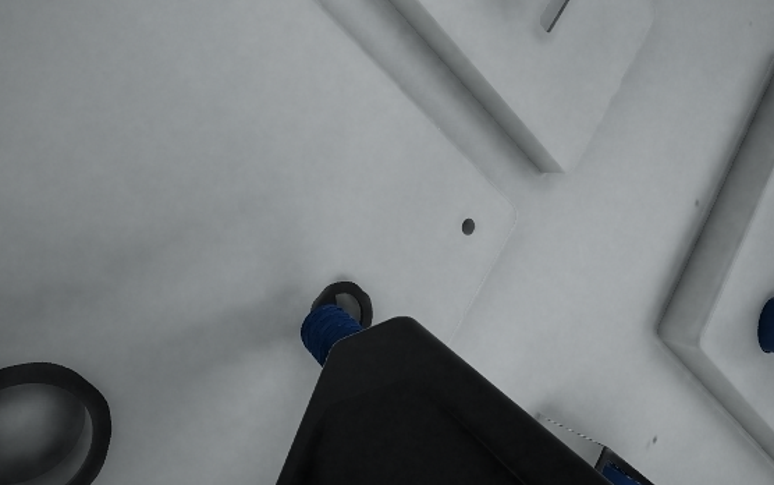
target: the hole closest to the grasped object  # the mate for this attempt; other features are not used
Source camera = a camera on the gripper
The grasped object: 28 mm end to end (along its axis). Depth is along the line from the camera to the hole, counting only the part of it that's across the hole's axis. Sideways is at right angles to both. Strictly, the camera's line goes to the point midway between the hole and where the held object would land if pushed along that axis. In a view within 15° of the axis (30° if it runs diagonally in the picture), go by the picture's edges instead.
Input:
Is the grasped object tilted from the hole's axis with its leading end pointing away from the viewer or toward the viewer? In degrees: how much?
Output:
away, 2°
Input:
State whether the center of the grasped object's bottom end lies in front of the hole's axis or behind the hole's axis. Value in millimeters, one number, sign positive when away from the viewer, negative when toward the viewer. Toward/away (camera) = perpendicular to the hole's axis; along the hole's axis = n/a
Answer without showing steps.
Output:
-7.2
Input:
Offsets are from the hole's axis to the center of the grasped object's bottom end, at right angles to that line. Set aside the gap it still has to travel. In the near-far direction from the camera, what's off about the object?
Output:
It's too near the camera.
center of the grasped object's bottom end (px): (324, 327)
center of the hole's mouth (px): (341, 318)
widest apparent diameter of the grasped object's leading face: 53 px
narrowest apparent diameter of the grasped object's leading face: 45 px
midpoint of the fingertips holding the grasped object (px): (407, 357)
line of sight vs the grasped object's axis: 30°
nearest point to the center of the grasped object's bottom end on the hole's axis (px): (364, 329)
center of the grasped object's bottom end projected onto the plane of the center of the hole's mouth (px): (302, 316)
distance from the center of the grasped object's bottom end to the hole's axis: 7.6 mm
